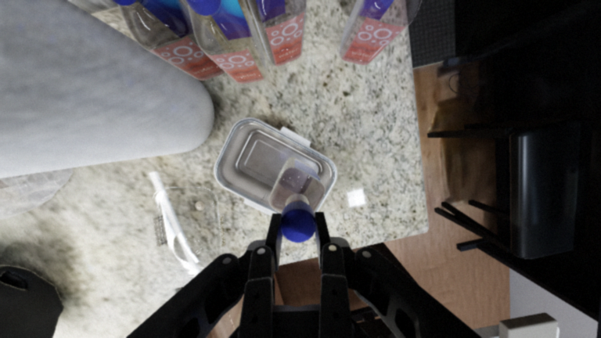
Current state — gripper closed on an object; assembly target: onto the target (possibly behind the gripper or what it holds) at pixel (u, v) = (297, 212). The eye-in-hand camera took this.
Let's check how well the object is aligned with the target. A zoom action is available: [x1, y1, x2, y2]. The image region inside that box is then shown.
[250, 150, 350, 250]
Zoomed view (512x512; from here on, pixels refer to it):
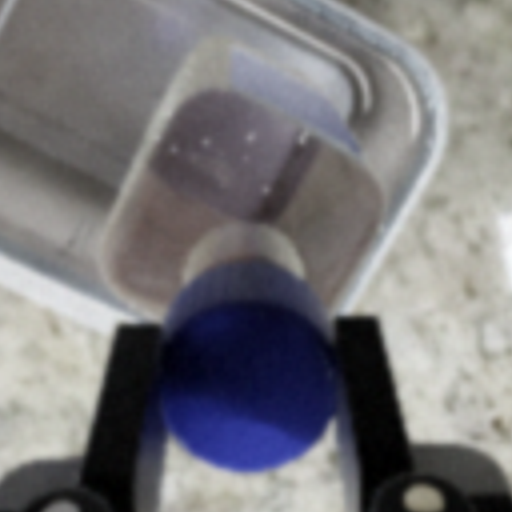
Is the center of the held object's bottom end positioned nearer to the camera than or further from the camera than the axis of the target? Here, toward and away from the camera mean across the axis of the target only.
nearer
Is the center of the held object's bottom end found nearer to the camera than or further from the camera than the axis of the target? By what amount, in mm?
nearer, 2.1 mm
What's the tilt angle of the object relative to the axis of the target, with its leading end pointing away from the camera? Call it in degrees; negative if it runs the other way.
0
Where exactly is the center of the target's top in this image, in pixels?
(245,317)
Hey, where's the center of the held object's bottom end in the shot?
(247,344)
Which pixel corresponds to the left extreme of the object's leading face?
(159,347)
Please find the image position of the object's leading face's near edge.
(244,260)
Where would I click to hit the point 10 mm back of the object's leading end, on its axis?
(247,371)
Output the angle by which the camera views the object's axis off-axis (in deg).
26°
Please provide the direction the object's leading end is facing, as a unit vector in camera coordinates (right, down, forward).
[-0.02, -0.18, 0.98]
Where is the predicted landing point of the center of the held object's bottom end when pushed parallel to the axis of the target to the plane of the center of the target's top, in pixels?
(246,307)
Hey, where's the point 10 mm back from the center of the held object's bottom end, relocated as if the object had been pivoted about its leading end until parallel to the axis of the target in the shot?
(248,371)
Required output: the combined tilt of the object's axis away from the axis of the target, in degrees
1°
